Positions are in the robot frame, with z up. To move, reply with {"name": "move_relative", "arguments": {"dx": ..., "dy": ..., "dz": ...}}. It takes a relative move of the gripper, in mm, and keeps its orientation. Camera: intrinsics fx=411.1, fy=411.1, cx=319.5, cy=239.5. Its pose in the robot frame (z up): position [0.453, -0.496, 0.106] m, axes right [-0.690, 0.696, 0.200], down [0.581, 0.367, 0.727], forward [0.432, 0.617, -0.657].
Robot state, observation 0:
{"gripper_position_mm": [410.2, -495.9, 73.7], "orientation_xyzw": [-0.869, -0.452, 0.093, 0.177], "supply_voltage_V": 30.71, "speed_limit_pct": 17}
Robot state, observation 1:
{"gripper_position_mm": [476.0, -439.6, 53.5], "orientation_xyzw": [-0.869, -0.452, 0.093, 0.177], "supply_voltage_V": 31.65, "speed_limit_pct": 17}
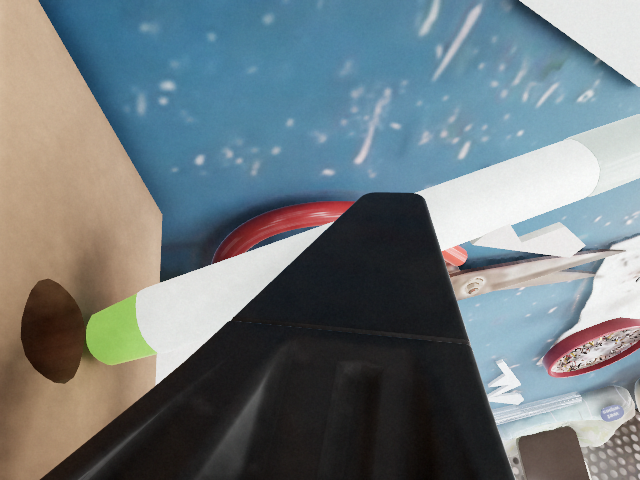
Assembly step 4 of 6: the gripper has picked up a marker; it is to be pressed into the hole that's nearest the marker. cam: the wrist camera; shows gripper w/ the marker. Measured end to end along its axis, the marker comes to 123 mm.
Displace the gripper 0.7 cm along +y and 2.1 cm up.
{"name": "move_relative", "arguments": {"dx": 0.0, "dy": 7.0, "dz": 21.0}}
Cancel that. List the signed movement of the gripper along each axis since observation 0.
[65.8, 56.3, -20.2]
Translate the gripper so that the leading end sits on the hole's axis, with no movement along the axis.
{"name": "move_relative", "arguments": {"dx": -5.6, "dy": -6.7, "dz": 2.2}}
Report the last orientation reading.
[-0.869, -0.452, 0.093, 0.177]
